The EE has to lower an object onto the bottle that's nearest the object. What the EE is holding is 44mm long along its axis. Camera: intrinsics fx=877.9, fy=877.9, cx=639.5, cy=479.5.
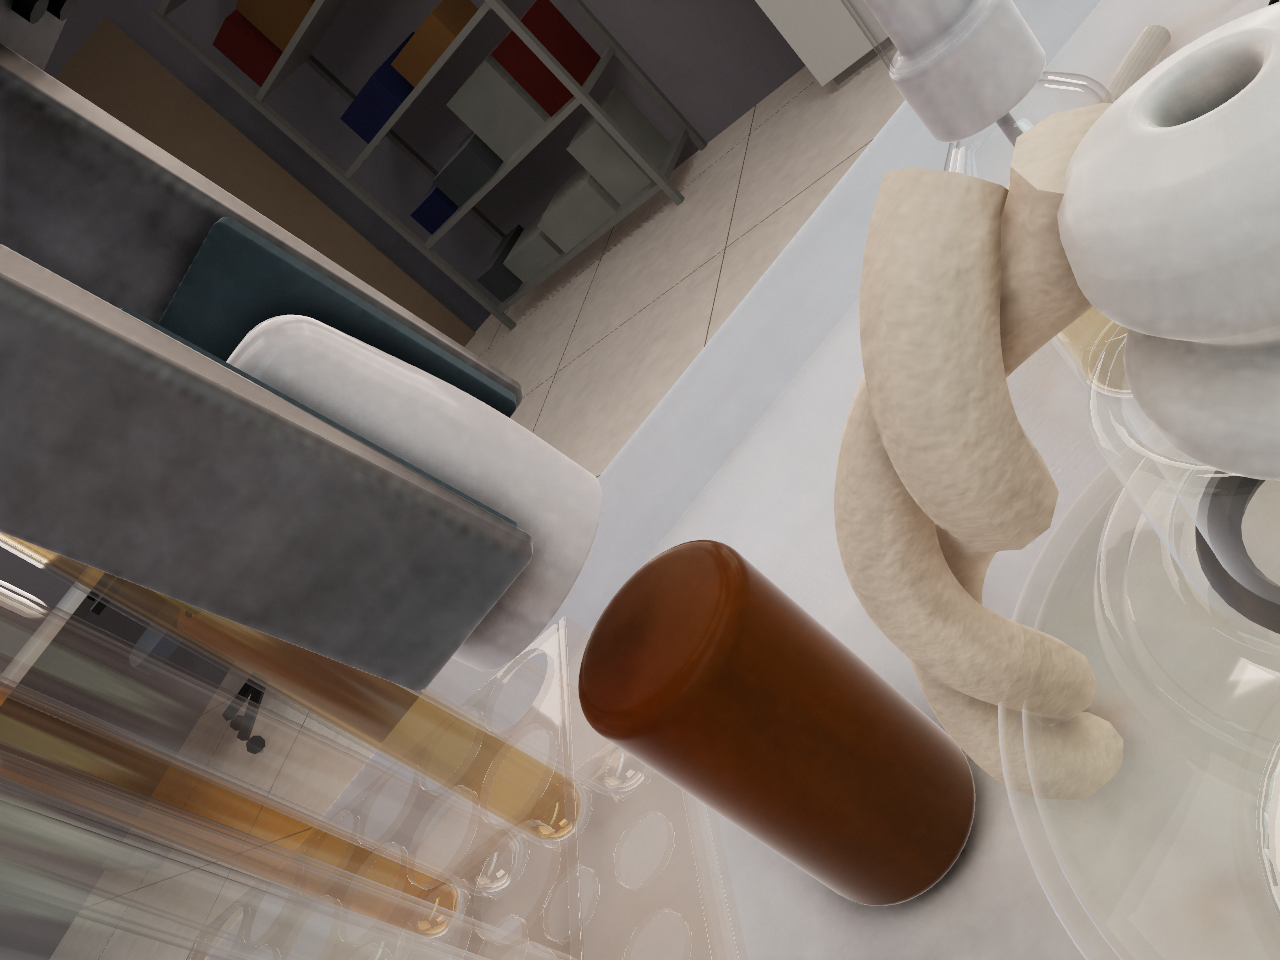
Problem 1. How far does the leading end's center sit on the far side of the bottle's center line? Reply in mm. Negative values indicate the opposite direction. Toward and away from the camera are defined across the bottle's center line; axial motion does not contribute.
2.0
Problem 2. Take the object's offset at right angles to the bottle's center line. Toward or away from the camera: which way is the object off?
Away from the camera
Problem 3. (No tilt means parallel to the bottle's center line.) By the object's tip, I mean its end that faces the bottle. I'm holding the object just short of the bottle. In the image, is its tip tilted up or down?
Up
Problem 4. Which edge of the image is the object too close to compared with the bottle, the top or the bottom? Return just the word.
bottom
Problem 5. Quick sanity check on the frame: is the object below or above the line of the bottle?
Below
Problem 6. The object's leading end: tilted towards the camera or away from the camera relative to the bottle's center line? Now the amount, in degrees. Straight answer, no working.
Towards, 3°
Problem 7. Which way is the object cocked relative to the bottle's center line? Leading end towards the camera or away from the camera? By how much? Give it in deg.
Towards, 3°
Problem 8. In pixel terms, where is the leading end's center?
(534, 569)
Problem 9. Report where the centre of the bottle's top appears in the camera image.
(647, 625)
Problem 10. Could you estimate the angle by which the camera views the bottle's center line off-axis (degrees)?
59°
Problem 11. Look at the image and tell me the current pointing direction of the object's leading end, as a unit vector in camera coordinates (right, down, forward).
[0.77, 0.51, 0.38]
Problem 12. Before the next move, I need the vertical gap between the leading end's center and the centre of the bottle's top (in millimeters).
18.0 mm
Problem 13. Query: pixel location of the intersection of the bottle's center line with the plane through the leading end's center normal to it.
(553, 554)
